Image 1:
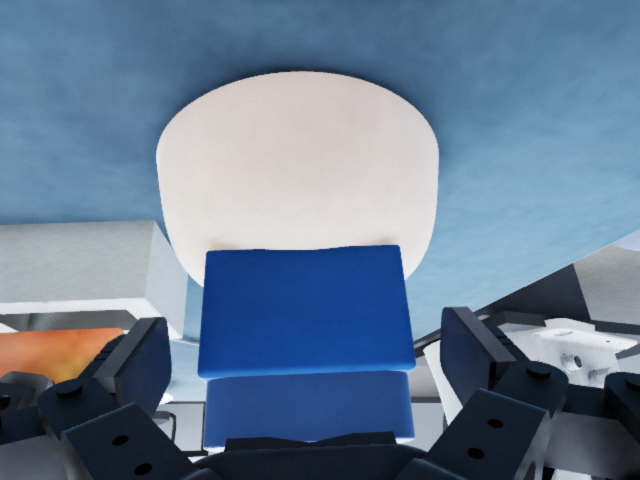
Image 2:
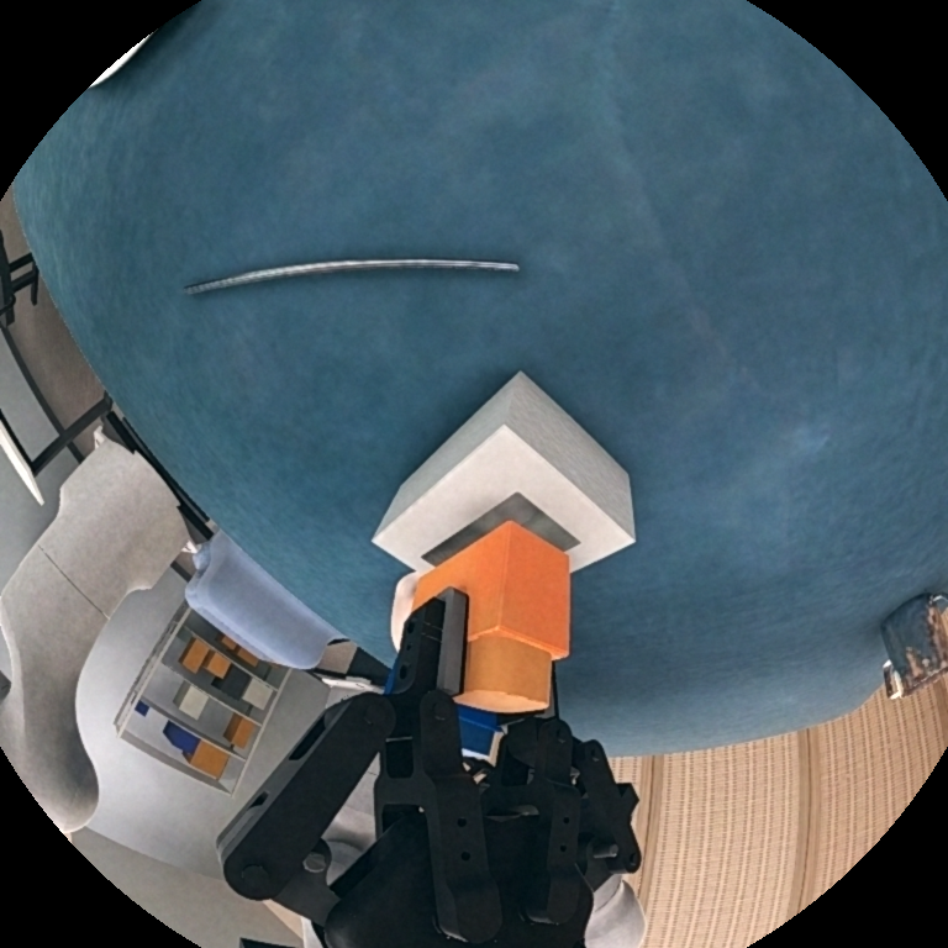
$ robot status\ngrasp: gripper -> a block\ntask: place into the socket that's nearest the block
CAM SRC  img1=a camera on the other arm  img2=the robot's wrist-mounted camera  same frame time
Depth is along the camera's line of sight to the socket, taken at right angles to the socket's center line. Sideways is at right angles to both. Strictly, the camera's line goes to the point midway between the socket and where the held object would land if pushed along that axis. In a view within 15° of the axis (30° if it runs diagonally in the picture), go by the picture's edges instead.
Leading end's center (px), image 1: x=69, y=341
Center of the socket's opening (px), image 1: x=72, y=322
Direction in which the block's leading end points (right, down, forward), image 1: [-0.04, -0.84, 0.54]
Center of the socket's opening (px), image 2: x=493, y=551
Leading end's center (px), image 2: x=487, y=569
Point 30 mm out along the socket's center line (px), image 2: x=478, y=612
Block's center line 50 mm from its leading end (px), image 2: x=469, y=688
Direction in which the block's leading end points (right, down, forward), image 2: [0.14, -0.69, 0.71]
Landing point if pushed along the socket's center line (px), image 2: x=492, y=551
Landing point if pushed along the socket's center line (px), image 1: x=73, y=323
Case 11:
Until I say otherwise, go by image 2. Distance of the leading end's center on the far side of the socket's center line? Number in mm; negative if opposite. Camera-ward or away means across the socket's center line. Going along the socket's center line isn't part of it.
-0.2
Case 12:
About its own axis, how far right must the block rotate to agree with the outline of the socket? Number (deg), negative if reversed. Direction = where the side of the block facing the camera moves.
1
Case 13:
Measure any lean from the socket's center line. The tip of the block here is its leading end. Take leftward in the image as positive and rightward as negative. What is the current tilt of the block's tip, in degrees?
5°
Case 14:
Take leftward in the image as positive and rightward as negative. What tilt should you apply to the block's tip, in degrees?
-5°
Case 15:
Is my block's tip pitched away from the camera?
No.
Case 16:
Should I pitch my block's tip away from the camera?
Yes.
